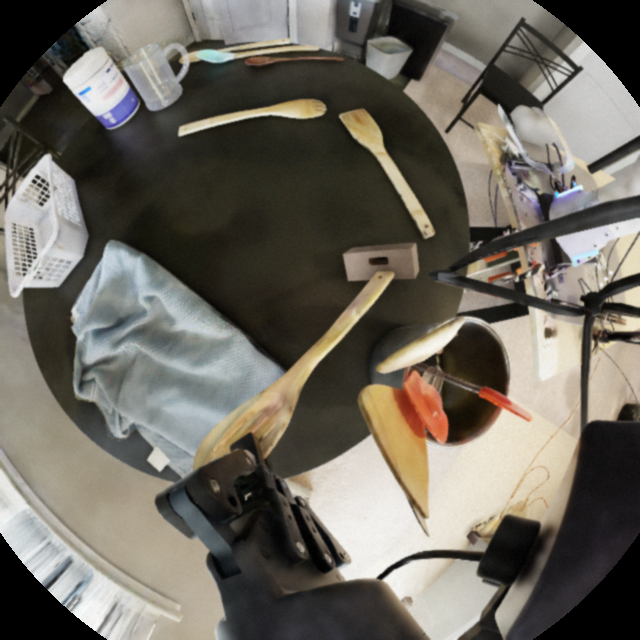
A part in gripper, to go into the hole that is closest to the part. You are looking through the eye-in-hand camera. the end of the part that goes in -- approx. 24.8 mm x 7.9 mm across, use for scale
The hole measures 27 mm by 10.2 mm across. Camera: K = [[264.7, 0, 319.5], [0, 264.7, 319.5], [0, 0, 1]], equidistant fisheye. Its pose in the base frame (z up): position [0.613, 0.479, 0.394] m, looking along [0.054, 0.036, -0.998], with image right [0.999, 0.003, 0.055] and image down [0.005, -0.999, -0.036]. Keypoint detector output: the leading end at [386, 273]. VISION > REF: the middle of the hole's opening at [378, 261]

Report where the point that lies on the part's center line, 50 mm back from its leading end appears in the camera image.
[368, 293]

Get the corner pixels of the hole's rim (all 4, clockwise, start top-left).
[368, 258], [387, 256], [389, 264], [369, 265]

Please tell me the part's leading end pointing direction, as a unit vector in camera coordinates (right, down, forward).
[0.57, -0.58, 0.58]

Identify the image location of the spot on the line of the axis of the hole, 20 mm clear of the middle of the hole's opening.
[373, 265]

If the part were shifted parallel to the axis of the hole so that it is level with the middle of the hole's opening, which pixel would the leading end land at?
[387, 272]

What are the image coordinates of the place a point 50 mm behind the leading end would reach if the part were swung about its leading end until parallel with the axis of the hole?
[374, 286]

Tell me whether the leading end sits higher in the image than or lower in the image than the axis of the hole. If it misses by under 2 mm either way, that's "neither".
Lower

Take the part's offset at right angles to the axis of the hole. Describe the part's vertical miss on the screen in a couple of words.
Too far down

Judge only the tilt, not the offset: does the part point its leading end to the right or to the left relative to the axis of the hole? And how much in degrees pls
Right, 7.6°

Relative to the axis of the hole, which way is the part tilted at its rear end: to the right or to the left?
Left

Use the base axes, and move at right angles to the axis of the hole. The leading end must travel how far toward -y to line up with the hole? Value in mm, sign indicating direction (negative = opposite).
-14

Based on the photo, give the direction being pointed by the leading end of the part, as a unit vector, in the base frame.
[0.60, 0.61, -0.52]

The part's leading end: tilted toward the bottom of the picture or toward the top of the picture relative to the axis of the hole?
Up

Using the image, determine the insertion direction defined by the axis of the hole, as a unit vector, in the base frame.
[0.51, 0.48, -0.72]
